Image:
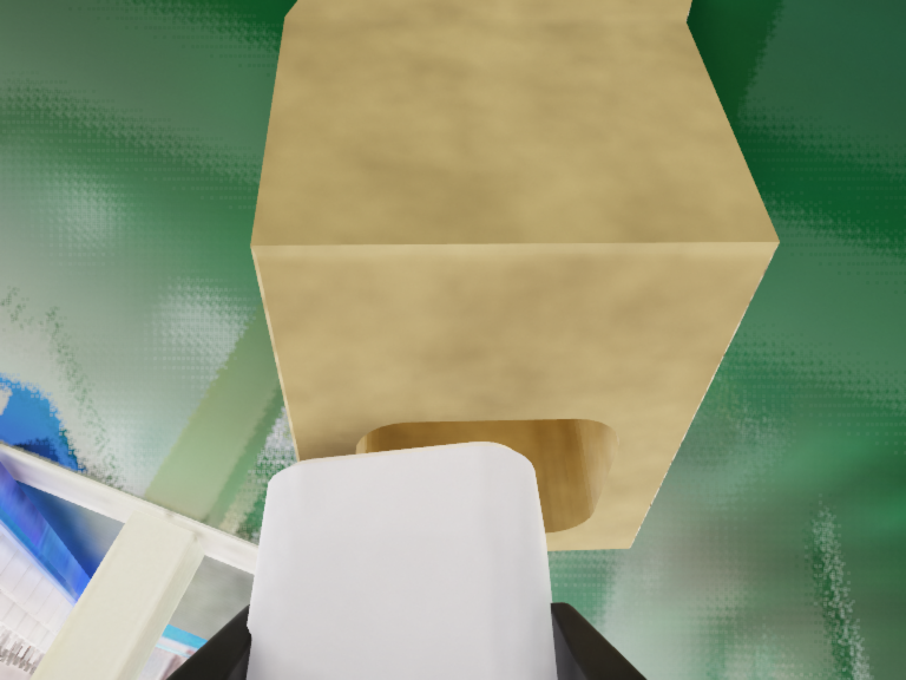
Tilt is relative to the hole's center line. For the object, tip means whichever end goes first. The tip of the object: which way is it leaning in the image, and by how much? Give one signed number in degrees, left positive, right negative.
-2°
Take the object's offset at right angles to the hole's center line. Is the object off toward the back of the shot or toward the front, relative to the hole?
Toward the front
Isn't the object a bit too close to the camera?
Yes
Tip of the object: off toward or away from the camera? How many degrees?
Away, 2°
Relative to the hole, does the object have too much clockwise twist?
No.
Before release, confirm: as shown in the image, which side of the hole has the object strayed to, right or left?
Left
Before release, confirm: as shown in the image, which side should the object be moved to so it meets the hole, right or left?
Right
